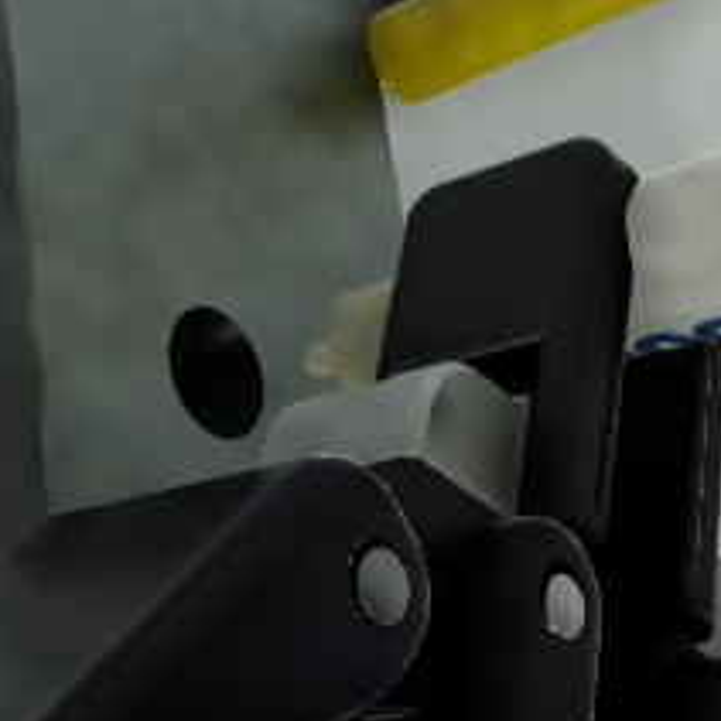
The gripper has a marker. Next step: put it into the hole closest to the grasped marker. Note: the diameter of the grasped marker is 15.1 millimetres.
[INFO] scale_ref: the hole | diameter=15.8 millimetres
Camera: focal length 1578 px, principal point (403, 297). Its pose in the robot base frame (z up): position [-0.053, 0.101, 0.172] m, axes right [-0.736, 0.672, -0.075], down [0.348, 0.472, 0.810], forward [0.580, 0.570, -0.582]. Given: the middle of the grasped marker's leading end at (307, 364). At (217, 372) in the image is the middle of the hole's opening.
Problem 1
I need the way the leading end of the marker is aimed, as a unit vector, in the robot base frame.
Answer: [0.99, -0.07, -0.09]
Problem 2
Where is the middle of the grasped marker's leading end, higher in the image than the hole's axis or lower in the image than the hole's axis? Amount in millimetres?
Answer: 2.5 mm lower
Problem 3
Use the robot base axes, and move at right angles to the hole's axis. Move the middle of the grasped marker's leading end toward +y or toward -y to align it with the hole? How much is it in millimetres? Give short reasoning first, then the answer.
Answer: Move toward the bottom of the picture ≈ -2.5 mm, along [0.06, 0.67, 0.74]
Move away from the viewer ≈ 9.2 mm, along [0.07, 0.74, -0.67]
y: -2.5 × 0.67 + 9.2 × 0.74 = 5.1 mm
So: 5.1 mm +y
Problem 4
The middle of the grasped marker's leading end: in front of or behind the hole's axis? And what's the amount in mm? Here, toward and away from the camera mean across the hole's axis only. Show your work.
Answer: Leading end at (307, 364), hole at (217, 372)
Gap along the axis ≈ 18.7 mm
Pushed straight in, it lands at (175, 412)
Its miss has a component of 53.4 px toward the viewer
Scale that way ≈ 5.8 px/mm
Offset = 53.4 / 5.8 = 9.2 mm
So: 9.2 mm in front
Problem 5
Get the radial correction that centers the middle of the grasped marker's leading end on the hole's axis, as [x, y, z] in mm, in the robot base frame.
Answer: [0.5, 5.1, -8.1]
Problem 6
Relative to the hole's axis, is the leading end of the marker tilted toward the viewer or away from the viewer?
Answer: Away
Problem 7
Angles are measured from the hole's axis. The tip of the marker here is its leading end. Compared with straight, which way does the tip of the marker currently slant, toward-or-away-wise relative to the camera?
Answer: Away from the camera
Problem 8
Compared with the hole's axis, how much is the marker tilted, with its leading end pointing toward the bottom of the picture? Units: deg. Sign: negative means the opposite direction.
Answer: -3
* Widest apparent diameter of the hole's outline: 138 px
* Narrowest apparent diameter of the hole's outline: 87 px
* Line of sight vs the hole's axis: 51 degrees
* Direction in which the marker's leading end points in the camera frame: [-0.77, 0.24, 0.59]
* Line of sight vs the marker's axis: 50 degrees
